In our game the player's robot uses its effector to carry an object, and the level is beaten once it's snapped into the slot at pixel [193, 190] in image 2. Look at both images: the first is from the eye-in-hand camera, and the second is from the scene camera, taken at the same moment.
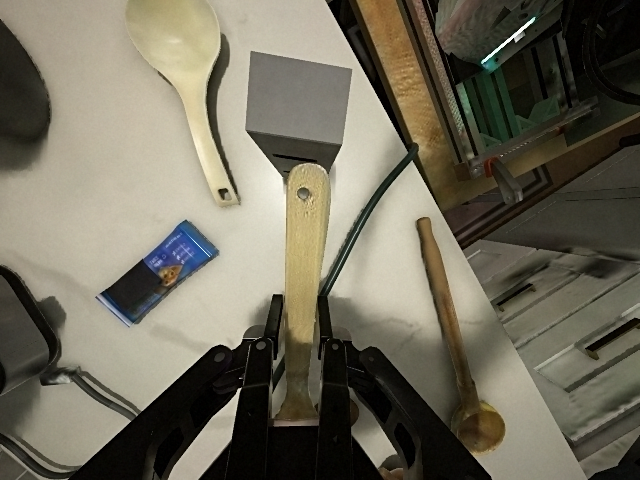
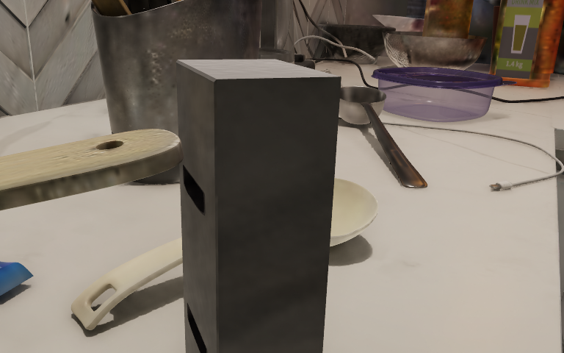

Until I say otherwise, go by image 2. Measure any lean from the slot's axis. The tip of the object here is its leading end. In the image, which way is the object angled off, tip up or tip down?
Tip up

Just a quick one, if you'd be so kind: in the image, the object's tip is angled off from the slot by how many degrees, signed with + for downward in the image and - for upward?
-9°

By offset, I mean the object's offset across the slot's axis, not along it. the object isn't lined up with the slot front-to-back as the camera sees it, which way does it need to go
back, away from the camera

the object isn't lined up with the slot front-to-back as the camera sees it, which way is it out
forward, toward the camera

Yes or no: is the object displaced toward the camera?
Yes

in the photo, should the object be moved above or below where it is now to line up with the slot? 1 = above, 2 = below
2
